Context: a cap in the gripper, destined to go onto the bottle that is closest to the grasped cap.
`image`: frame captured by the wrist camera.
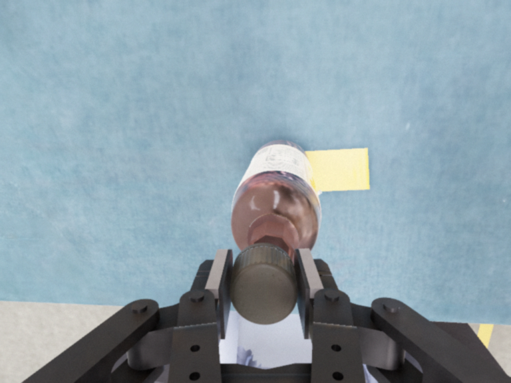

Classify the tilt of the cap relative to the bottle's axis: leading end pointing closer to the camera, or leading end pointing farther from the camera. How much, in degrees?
Farther, 2 degrees
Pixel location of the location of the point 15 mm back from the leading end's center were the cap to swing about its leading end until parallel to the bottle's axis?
(261, 290)
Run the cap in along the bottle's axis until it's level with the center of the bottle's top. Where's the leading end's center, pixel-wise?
(266, 252)
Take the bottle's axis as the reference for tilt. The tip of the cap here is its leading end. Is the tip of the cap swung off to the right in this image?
No.
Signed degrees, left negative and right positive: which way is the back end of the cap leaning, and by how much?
+4°
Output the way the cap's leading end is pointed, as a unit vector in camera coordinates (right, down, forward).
[0.02, -0.26, 0.96]
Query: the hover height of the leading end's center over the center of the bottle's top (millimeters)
20 mm
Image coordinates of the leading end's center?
(263, 272)
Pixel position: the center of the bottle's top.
(270, 253)
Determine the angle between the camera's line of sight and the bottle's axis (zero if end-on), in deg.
28 degrees
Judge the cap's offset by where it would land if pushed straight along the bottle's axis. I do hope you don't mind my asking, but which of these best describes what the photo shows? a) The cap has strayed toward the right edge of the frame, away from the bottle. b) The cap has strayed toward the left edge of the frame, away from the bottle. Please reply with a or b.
b
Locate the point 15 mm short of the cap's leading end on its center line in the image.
(263, 289)
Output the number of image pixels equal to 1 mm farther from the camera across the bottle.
1.7
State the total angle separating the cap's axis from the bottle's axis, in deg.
5 degrees
